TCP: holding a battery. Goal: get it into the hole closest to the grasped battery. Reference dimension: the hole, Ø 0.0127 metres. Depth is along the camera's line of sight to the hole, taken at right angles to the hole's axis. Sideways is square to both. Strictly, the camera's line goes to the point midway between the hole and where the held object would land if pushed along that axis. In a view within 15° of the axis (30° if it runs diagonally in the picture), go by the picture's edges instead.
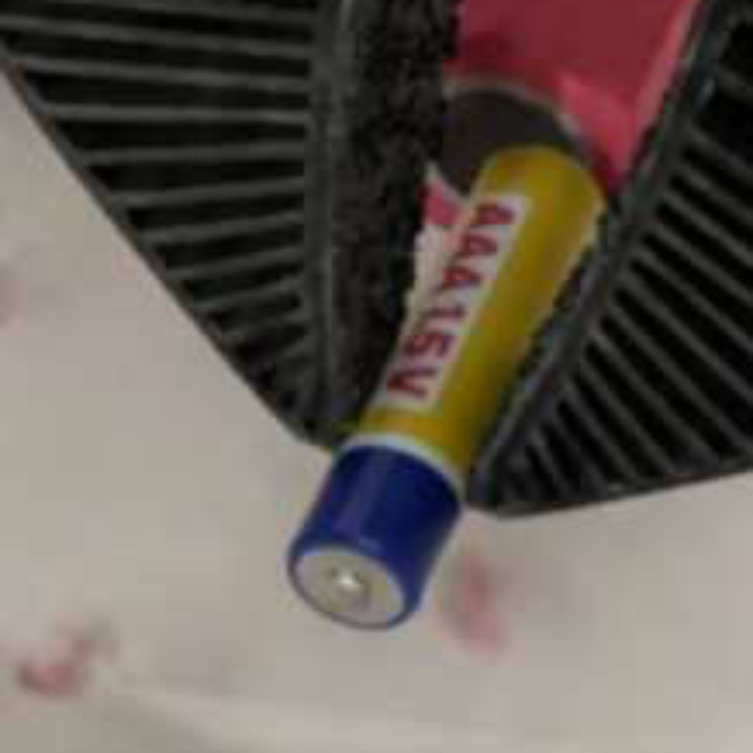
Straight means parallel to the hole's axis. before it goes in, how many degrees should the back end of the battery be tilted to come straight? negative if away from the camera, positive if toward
+3°
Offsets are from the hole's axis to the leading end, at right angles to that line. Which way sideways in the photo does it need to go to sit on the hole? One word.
left
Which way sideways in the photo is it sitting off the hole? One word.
right
